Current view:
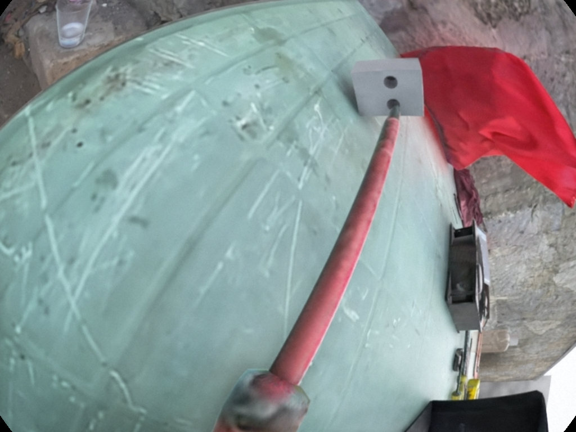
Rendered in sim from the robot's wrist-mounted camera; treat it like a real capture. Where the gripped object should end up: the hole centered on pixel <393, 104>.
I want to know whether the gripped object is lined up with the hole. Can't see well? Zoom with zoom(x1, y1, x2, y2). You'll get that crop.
zoom(350, 50, 450, 150)
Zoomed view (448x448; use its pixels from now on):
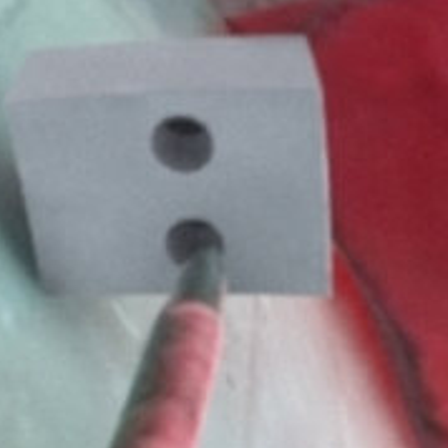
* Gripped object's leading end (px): (209, 255)
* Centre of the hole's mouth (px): (194, 245)
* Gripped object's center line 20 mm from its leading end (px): (190, 322)
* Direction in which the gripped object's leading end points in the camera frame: [0.46, -0.73, 0.50]
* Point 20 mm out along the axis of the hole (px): (190, 308)
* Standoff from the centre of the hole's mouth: 18.6 mm
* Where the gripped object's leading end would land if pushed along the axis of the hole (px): (211, 200)
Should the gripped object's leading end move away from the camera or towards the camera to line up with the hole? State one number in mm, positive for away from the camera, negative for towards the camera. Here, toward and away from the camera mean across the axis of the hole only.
+7.9
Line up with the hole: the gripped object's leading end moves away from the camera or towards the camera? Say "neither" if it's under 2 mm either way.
Away
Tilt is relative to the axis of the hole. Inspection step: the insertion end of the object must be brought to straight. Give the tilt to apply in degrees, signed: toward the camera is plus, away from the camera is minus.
2°
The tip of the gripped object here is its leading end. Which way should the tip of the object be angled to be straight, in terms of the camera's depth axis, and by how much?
Toward the camera, 2°
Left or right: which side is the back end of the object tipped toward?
Left
